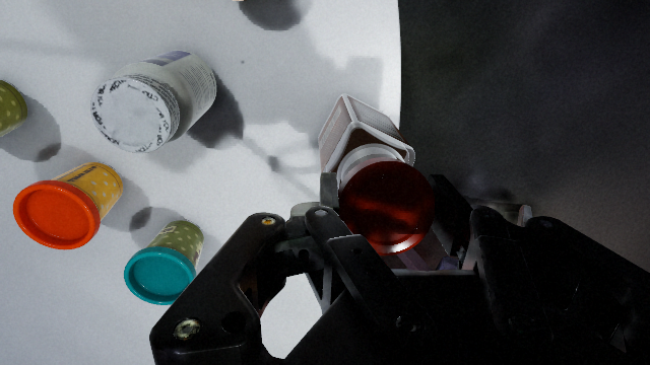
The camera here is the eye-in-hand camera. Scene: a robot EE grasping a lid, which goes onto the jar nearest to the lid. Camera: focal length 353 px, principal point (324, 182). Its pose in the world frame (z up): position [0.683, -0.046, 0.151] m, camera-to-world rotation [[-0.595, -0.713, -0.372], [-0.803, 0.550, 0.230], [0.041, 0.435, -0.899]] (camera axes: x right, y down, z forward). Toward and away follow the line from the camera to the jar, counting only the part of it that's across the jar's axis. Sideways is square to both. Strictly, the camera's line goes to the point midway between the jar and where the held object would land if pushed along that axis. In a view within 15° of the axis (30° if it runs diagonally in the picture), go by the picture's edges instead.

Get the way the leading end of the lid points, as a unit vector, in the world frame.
[-0.21, 0.16, -0.96]

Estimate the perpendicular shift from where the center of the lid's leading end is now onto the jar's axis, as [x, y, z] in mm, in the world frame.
[2.1, -0.6, 0.0]

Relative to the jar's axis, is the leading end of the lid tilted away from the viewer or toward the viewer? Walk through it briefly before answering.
Leading end at (381, 202)
10 mm back along its center line: (385, 208)
If it were straight, that would be at (385, 213)
The difference has a component of 4.6 px toward the viewer
At about 1.87 px/mm, that's 4.6 / 1.87 = 2.5 mm
Its back end leans asin(2.5 / 10) = 14° that way, so its leading end points away from the viewer
So: Away

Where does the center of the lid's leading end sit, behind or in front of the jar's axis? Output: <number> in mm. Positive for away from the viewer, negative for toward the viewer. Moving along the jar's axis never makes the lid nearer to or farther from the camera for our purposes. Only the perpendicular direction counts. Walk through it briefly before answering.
Leading end at (381, 202), jar at (376, 189)
Gap along the axis ≈ 10.7 mm
Pushed straight on, it lands at (377, 192)
Its miss has a component of 3.8 px away from the viewer
Scale that way ≈ 1.72 px/mm
Offset = 3.8 / 1.72 = 2.2 mm
So: 2.2

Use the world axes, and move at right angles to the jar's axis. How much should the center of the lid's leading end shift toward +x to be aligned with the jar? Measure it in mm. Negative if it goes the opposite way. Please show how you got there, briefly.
Move to the right ≈ 0.0 mm, along [-0.25, -0.97, 0.00]
Move away from the viewer ≈ -2.2 mm, along [-0.97, 0.25, 0.00]
x: 0.0 × -0.25 + -2.2 × -0.97 = 2.1 mm
So: 2.1

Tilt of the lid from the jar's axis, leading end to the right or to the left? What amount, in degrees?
Left, 6°
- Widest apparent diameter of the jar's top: 76 px
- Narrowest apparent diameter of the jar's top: 66 px
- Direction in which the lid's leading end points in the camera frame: [-0.04, -0.18, 0.98]
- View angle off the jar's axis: 29°
